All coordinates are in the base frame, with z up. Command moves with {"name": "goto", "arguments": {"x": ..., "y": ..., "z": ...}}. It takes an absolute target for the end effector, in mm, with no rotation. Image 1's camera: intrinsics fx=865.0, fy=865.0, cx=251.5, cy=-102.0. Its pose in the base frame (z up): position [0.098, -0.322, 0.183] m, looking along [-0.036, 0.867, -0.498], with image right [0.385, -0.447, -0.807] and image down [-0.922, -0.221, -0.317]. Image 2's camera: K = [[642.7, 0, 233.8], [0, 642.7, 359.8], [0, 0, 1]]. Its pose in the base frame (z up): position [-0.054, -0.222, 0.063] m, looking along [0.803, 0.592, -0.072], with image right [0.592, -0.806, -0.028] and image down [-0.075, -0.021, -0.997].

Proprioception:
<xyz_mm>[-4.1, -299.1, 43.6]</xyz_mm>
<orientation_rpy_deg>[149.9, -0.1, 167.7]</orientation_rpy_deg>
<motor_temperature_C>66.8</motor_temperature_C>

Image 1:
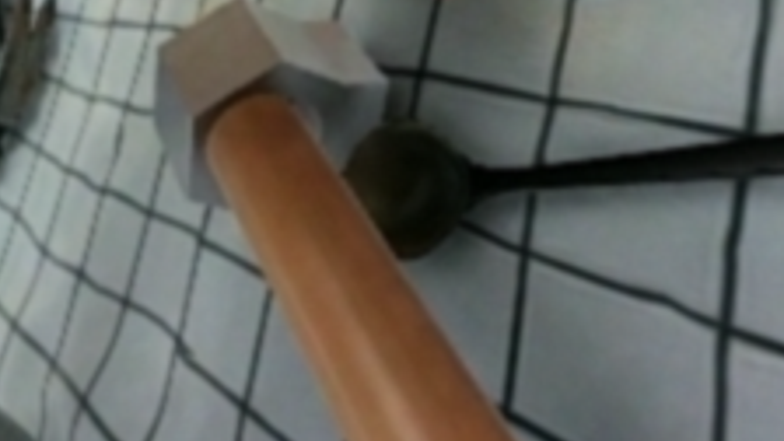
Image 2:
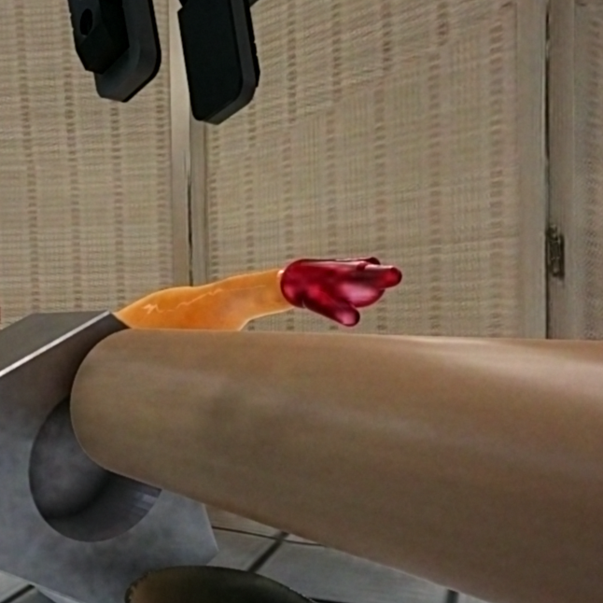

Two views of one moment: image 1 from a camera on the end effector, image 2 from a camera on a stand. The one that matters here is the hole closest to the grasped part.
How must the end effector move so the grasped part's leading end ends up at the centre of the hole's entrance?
{"name": "goto", "arguments": {"x": -7.2, "y": -294.0, "z": 32.1}}
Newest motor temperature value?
66.8 C
